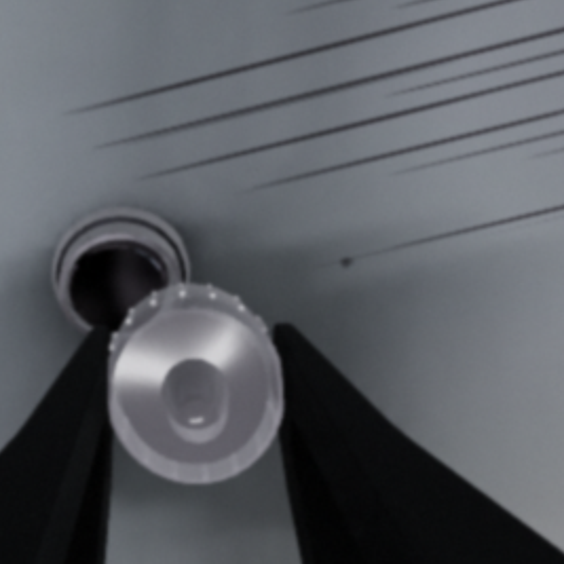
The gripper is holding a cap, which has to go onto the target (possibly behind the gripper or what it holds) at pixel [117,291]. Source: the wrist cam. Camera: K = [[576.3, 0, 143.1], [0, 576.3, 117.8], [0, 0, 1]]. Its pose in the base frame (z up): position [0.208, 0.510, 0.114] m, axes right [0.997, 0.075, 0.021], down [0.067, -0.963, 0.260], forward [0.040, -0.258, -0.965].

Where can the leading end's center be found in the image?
(191, 367)
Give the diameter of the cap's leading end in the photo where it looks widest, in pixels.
177 px
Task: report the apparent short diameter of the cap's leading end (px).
166 px
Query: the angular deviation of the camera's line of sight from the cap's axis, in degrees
18 deg
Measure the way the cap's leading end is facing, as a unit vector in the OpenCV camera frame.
[0.04, 0.10, 0.99]
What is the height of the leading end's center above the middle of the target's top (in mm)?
14.0 mm
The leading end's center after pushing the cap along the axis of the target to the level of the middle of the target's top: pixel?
(184, 321)
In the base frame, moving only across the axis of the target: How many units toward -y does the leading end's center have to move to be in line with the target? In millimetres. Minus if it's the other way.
-6.0
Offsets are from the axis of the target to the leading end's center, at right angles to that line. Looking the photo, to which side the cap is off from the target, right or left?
Right
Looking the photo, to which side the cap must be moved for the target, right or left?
Left
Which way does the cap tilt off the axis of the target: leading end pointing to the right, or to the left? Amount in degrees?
right, 2 deg
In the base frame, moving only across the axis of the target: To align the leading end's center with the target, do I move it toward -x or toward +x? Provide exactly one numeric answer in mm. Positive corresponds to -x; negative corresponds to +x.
14.4
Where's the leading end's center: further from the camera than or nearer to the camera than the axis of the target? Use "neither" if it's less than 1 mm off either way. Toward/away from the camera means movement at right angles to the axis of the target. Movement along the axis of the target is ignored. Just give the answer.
further
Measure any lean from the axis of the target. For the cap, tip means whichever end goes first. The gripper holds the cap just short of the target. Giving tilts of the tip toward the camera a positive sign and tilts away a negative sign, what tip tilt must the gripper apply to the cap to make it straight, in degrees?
+21°
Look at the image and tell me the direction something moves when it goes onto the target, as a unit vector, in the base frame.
[0.00, 0.00, -1.00]
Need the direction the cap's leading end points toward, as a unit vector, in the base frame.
[0.09, -0.35, -0.93]
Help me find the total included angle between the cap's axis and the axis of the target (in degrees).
21 deg
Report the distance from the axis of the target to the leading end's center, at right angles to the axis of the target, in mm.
15.6 mm
